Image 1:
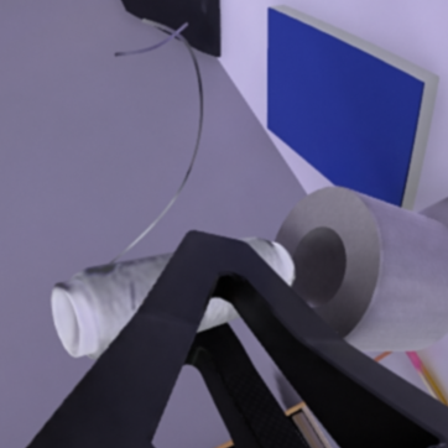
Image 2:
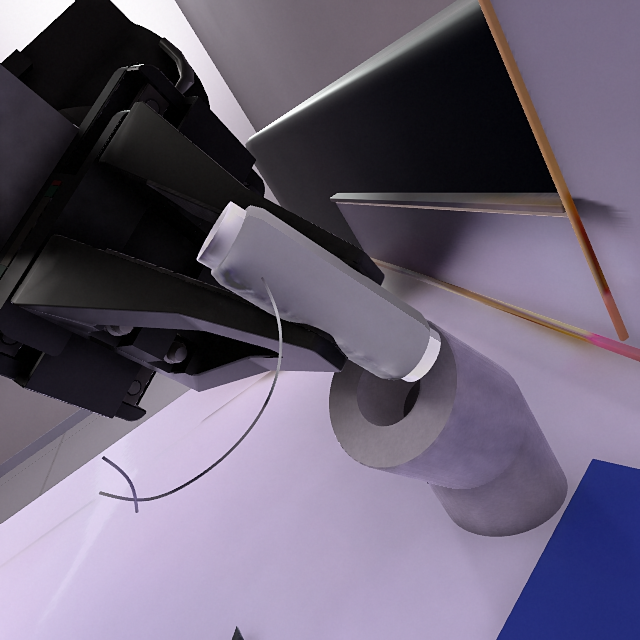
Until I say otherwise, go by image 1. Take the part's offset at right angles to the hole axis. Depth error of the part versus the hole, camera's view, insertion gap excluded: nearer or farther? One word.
farther
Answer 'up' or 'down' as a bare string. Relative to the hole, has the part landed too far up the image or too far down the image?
down
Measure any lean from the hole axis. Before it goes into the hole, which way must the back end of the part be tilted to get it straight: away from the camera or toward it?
The back end must be tilted 13° away from the camera.
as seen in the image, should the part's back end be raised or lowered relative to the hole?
it should be raised.
